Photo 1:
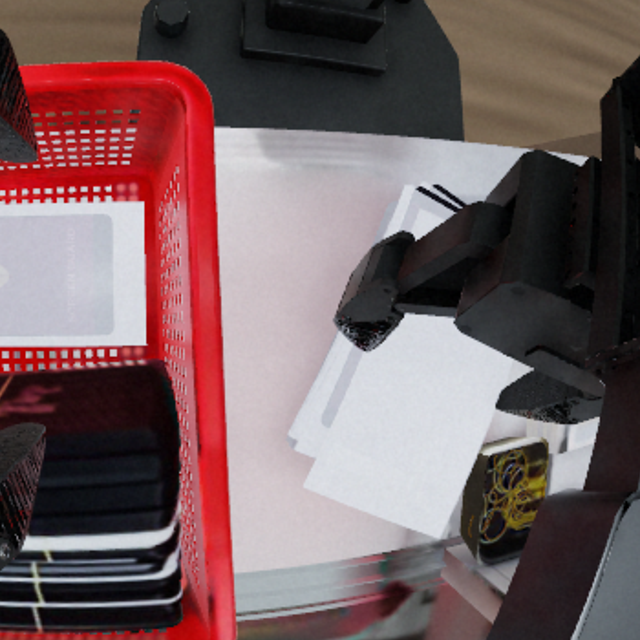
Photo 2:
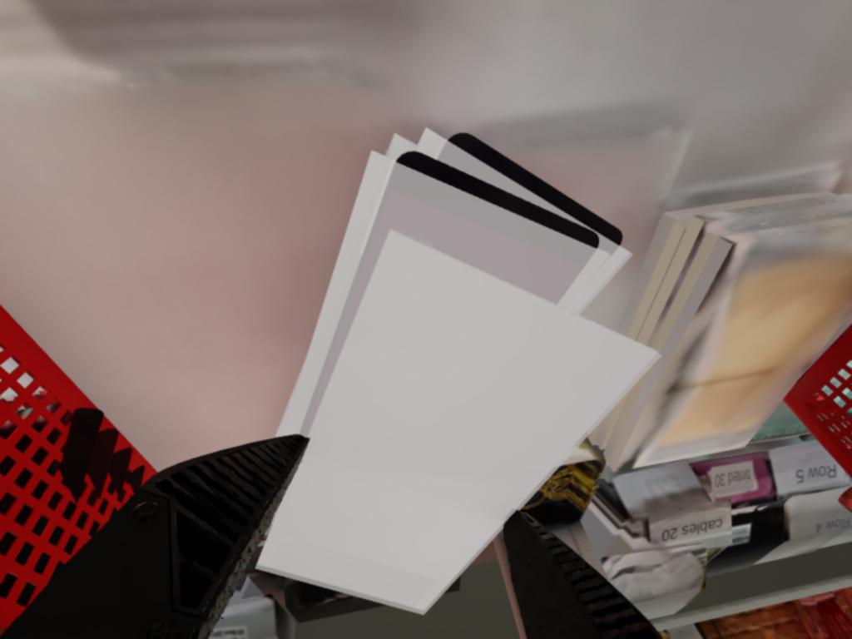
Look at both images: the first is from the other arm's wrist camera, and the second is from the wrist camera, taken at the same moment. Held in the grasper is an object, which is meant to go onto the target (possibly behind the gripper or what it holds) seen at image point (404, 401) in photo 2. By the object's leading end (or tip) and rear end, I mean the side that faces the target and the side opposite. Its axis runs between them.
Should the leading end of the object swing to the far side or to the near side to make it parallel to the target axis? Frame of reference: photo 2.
Near side

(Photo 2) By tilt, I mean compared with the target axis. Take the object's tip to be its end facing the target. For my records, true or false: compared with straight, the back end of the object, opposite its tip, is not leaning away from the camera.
True

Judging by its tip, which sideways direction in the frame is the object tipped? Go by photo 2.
Right

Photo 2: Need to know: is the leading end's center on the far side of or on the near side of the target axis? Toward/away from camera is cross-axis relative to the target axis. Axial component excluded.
Far side

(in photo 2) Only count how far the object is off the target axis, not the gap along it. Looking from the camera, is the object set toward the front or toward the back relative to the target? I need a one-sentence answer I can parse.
It is set toward the back.

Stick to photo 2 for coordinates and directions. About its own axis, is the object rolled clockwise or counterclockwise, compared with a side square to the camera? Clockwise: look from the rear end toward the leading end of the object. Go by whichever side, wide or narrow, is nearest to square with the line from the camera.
Clockwise

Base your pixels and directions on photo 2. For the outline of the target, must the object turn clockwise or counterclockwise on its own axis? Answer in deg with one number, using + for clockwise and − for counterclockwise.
-1
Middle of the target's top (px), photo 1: (414, 342)
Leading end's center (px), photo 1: (434, 373)
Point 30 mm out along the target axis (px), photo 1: (439, 347)
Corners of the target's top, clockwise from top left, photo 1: (406, 183), (510, 245), (413, 491), (294, 450)
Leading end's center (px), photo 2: (412, 481)
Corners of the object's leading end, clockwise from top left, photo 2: (390, 229), (658, 351), (423, 610), (257, 563)
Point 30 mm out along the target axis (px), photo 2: (413, 466)
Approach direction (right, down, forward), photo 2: [-0.16, -0.58, 0.80]
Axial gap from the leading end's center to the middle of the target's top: 27 mm
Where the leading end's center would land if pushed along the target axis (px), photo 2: (405, 425)
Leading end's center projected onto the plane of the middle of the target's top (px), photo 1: (413, 367)

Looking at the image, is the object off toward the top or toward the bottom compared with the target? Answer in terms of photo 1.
It's off toward the bottom of the image.

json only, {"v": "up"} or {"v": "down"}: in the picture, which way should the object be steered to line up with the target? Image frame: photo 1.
{"v": "up"}
